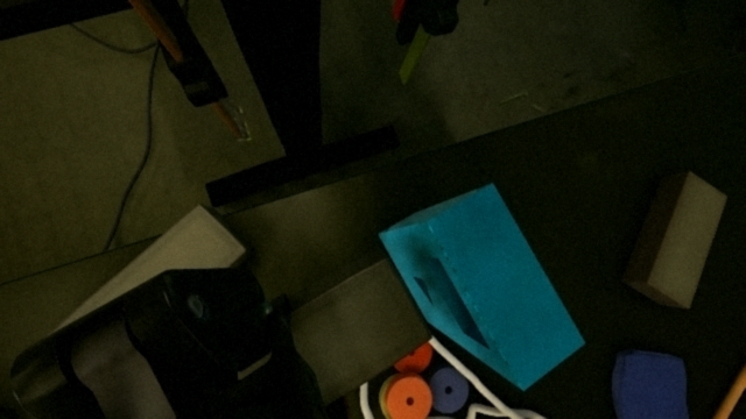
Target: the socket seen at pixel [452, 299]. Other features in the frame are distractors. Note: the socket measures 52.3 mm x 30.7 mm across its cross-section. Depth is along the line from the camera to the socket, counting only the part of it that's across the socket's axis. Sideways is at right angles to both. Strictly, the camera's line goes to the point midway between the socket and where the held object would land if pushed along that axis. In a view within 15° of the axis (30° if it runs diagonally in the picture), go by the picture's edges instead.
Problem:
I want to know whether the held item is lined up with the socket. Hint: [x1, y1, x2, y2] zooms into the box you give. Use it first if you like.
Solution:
[220, 129, 510, 419]
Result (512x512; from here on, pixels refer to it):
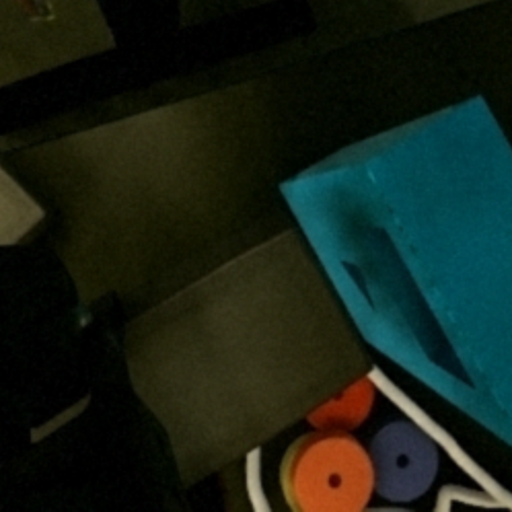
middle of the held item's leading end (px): (325,281)
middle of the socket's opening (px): (408,300)
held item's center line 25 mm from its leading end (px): (254,324)
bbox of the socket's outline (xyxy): [352, 225, 477, 391]
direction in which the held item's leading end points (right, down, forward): [0.86, -0.49, 0.12]
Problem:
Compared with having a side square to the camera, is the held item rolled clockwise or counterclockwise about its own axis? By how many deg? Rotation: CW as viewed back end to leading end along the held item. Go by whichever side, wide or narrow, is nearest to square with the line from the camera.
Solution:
clockwise, 23 deg
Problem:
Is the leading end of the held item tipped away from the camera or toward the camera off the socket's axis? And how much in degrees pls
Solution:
toward, 4 deg
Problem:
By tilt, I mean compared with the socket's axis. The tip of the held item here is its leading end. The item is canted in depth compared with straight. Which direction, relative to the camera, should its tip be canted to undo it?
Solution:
Away from the camera
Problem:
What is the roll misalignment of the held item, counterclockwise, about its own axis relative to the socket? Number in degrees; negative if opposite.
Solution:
-10
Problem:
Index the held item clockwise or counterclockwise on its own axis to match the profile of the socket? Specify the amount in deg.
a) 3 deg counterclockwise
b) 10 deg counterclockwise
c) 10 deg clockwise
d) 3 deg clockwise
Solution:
b
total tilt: 4 deg
